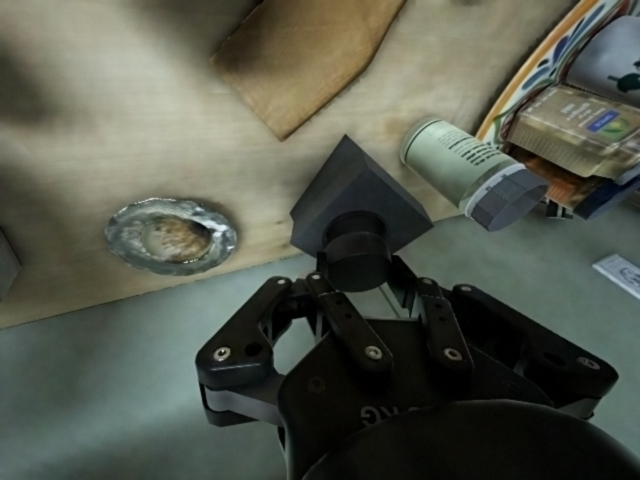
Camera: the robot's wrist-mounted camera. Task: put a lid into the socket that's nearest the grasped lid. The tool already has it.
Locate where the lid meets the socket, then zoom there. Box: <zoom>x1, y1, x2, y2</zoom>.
<zoom>310, 170, 440, 300</zoom>
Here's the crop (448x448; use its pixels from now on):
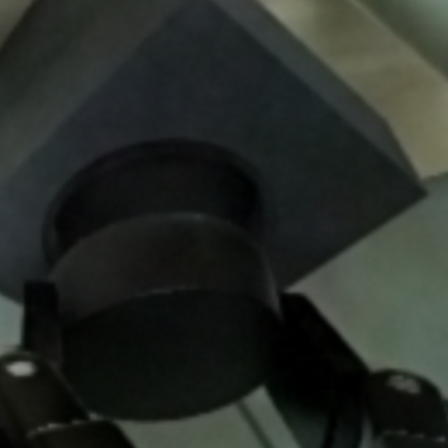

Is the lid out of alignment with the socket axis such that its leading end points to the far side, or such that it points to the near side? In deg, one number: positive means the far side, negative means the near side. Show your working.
If it were straight, the lid would be seen about 46° from end-on
It's seen about 51° from end-on
Its tail end leans 51 - 46 = 5° to the far side, so its leading end points to the near side
Answer: -5

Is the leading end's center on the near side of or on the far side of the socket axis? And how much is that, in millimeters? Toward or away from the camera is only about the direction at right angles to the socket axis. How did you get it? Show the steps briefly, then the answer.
Leading end at (155, 289), socket at (157, 236)
Gap along the axis ≈ 18.3 mm
Pushed straight in, it lands at (147, 235)
Its miss has a component of 2.3 px to the near side
Scale that way ≈ 3.06 px/mm
Offset = 2.3 / 3.06 = 0.8 mm
Answer: 0.8 mm to the near side

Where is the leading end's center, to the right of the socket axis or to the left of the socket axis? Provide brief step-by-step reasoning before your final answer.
Leading end at (155, 289), socket at (157, 236)
Gap along the axis ≈ 18.3 mm
Pushed straight in, it lands at (147, 235)
Its miss has a component of 9.8 px left
Scale that way ≈ 4.18 px/mm
Offset = 9.8 / 4.18 = 2.3 mm
Answer: Left
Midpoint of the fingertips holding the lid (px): (156, 323)
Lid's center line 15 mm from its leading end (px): (164, 345)
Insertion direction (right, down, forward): [0.02, -0.67, 0.74]
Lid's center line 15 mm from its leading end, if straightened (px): (162, 341)
